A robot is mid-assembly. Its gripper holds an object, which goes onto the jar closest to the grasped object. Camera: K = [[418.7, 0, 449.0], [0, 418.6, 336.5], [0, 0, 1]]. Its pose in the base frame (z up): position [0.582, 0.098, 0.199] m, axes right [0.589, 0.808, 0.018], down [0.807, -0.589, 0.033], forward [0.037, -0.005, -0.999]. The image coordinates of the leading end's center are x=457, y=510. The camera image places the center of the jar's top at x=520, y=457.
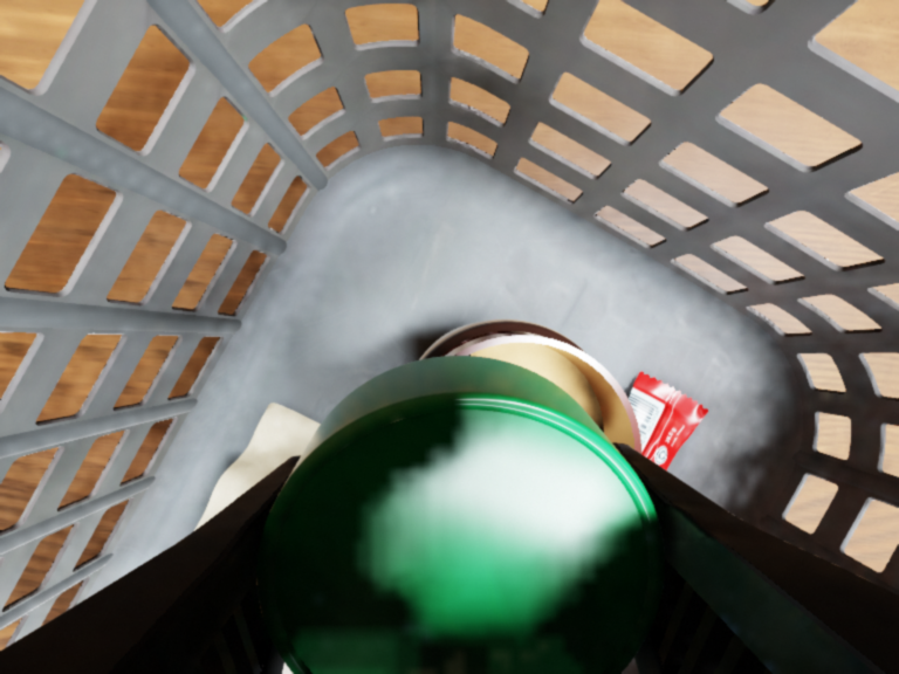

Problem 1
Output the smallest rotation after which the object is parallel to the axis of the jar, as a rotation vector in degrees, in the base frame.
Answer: [-5, -9, 0]
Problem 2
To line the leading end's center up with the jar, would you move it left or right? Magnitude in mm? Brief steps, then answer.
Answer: Leading end at x=457, y=510, jar at x=520, y=457
Gap along the axis ≈ 13.5 mm
Pushed straight on, it lands at x=455, y=485
Its miss has a component of 70.9 px left
Scale that way ≈ 4.14 px/mm
Offset = 70.9 / 4.14 = 17.1 mm
Answer: right, 17.1 mm
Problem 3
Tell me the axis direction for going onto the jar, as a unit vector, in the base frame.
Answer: [0.00, 0.00, -1.00]
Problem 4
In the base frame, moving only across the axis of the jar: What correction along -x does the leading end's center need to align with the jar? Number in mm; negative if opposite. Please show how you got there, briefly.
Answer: Move right ≈ 17.1 mm, along [0.32, 0.95, 0.00]
Move farther from the camera ≈ -1.9 mm, along [0.95, -0.32, 0.00]
x: 17.1 × 0.32 + -1.9 × 0.95 = 3.7 mm
Answer: -3.7
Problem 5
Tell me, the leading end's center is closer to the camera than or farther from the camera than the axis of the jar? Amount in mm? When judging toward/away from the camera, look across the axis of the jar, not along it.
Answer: farther, 1.9 mm
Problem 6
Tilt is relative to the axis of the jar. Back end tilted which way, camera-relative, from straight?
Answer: Away from the camera.
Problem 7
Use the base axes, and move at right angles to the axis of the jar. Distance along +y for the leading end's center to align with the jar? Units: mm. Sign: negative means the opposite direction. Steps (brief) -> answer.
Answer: Move right ≈ 17.1 mm, along [0.32, 0.95, 0.00]
Move farther from the camera ≈ -1.9 mm, along [0.95, -0.32, 0.00]
y: 17.1 × 0.95 + -1.9 × -0.32 = 16.9 mm
Answer: 16.9
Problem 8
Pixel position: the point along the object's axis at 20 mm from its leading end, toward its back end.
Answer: x=463, y=586
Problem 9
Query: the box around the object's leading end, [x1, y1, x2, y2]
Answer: [295, 356, 616, 641]
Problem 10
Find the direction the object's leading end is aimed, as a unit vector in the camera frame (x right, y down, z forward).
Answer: [-0.03, -0.21, 0.98]
